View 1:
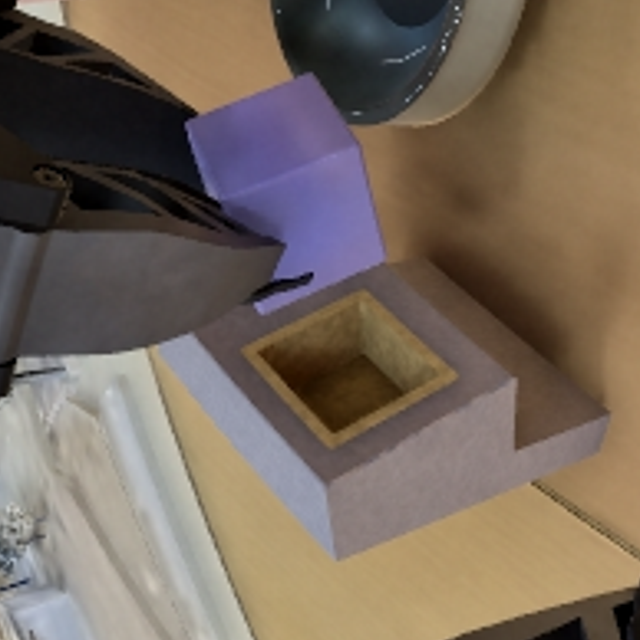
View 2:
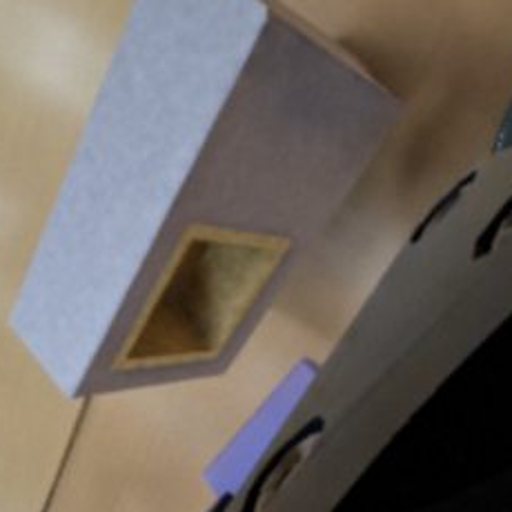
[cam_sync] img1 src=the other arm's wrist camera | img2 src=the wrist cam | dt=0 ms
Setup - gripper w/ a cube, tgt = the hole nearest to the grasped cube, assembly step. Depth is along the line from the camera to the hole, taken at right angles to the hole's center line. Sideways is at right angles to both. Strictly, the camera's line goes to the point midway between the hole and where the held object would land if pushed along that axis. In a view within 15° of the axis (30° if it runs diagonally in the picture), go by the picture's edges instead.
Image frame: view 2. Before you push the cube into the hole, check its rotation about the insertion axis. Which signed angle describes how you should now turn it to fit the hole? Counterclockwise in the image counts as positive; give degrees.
+13°

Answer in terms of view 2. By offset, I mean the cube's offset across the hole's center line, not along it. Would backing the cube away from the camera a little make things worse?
No

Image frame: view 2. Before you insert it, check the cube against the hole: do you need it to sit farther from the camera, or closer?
Farther

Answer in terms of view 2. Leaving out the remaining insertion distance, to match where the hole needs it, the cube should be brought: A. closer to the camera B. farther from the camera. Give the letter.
B

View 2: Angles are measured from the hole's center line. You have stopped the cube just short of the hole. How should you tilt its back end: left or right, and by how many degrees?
Right, 2°

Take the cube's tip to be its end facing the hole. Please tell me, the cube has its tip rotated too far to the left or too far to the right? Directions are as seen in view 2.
Too far to the right.

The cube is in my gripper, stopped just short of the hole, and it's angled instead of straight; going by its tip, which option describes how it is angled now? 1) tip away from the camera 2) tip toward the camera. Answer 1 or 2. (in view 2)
1

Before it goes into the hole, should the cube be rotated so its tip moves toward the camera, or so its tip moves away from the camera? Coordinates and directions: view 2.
It should be rotated so its tip moves toward the camera.

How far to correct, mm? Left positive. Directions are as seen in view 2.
-4.0 mm
